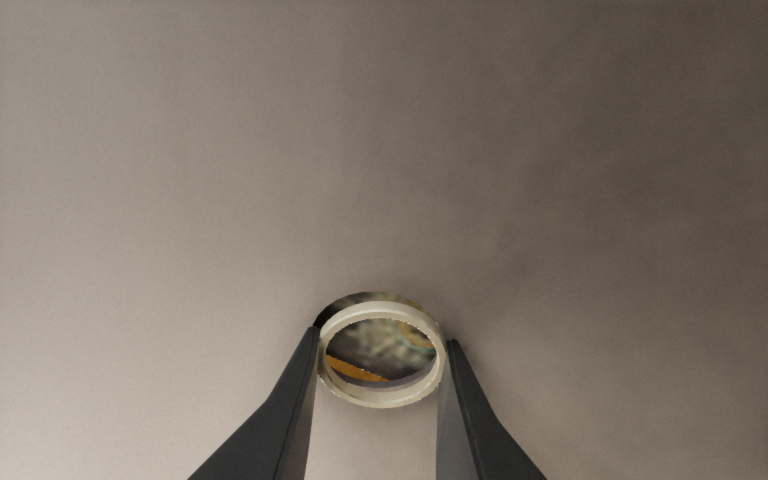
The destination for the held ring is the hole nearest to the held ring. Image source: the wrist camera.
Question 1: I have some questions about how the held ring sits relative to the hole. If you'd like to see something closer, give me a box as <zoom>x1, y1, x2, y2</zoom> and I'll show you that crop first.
<zoom>240, 220, 500, 480</zoom>
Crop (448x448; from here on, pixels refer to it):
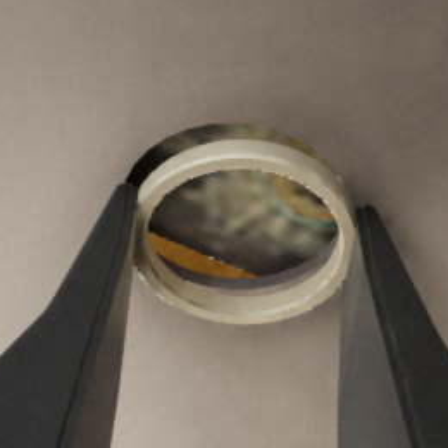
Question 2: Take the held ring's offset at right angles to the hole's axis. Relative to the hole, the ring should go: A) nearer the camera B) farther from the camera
A
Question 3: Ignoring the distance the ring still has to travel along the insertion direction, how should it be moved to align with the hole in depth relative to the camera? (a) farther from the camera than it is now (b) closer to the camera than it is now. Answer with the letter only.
b
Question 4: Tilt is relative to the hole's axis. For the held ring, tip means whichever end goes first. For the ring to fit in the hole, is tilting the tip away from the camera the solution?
No
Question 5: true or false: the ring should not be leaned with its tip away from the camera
true
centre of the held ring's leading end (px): [243, 227]
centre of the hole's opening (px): [234, 211]
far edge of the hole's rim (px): [230, 289]
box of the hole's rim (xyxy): [121, 123, 349, 289]
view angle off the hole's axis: 44°
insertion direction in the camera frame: [0.03, -0.57, 0.82]
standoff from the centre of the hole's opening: 1.7 mm
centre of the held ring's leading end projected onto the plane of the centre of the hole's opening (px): [244, 218]
